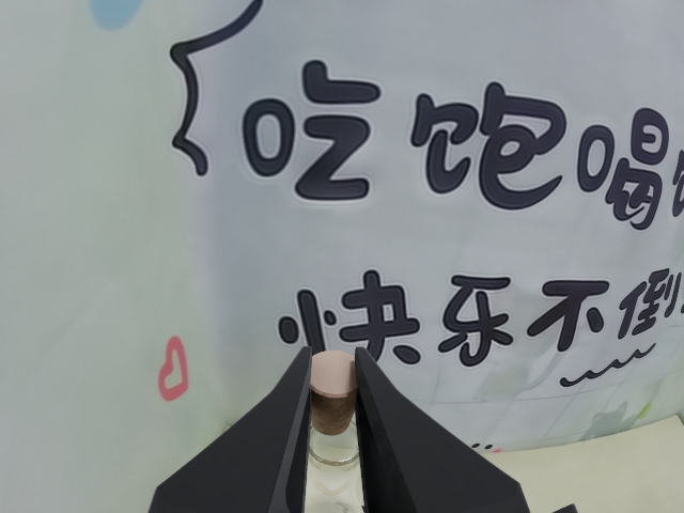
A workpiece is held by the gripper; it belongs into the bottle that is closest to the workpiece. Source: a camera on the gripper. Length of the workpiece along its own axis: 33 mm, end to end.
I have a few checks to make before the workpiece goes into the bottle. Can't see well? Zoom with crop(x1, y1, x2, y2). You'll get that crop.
crop(260, 350, 410, 500)
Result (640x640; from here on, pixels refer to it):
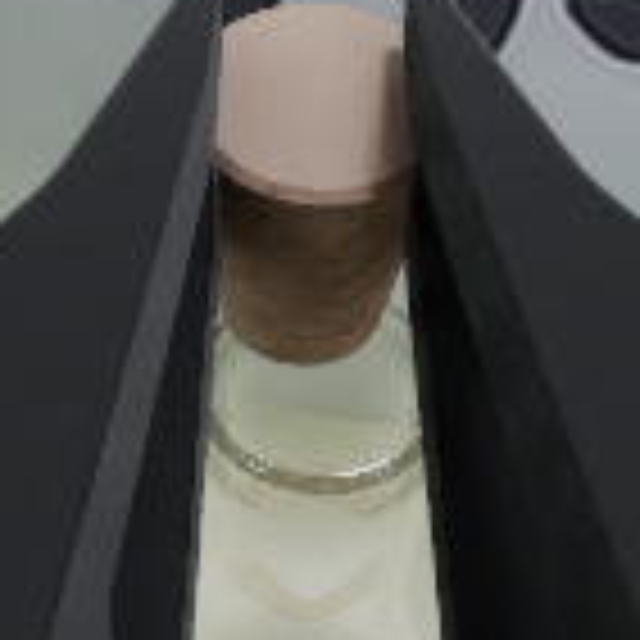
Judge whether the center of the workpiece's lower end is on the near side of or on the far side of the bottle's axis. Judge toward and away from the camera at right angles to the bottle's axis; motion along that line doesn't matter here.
Far side
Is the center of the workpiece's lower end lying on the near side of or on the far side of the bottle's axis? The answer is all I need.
Far side
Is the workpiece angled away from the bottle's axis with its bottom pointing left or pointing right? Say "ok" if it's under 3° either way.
ok
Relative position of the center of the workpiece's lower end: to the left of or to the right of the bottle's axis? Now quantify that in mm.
Left, 2.8 mm
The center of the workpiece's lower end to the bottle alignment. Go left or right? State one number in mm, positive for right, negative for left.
2.8
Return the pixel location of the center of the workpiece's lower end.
(300, 300)
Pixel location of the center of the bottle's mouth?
(322, 379)
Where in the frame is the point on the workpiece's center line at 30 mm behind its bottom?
(317, 116)
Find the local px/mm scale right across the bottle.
9.3
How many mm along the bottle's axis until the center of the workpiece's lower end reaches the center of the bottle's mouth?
13.6 mm
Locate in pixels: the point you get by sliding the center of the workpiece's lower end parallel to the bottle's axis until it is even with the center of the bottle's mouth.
(297, 366)
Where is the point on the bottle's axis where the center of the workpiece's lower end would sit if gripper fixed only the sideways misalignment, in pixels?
(327, 314)
